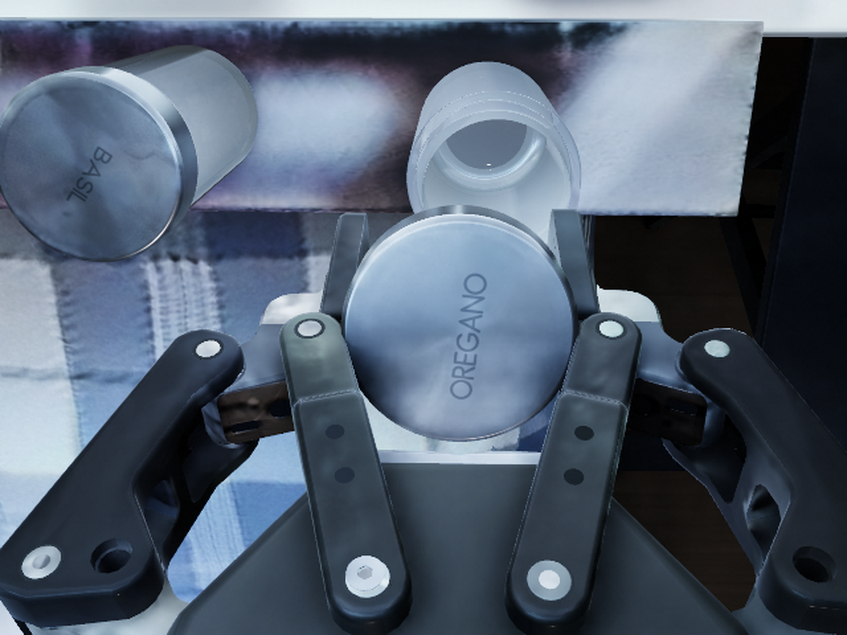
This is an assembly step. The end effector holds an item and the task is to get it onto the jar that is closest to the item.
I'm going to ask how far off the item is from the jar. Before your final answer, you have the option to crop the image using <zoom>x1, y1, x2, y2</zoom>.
<zoom>320, 40, 800, 520</zoom>
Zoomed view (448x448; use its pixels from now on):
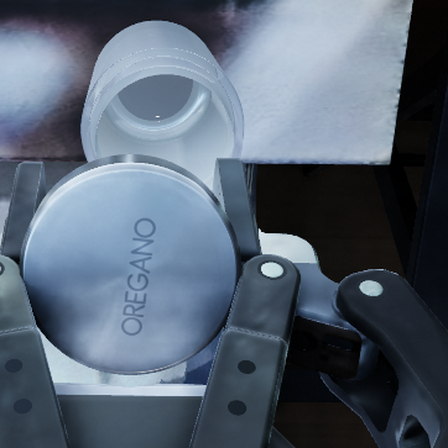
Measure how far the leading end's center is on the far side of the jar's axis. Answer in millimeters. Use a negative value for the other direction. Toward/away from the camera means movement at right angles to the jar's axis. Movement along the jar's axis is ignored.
15.5
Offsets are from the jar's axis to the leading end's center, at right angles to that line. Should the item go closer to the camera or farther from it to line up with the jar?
Closer
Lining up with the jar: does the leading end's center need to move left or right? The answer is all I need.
Right
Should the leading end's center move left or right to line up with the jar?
Right
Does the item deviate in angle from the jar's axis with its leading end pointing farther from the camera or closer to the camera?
Farther
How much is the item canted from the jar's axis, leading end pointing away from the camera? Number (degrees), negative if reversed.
6
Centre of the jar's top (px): (164, 144)
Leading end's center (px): (129, 256)
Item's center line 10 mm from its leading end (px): (130, 269)
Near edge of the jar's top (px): (158, 64)
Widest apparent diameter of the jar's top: 158 px
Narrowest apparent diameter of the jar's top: 150 px
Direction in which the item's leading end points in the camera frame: [0.03, -0.28, 0.96]
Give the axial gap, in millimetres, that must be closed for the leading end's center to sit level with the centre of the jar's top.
Can't tell exactly when looking along the axis: about 16 to 37 mm. A side view would settle it.
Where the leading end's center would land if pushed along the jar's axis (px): (129, 206)
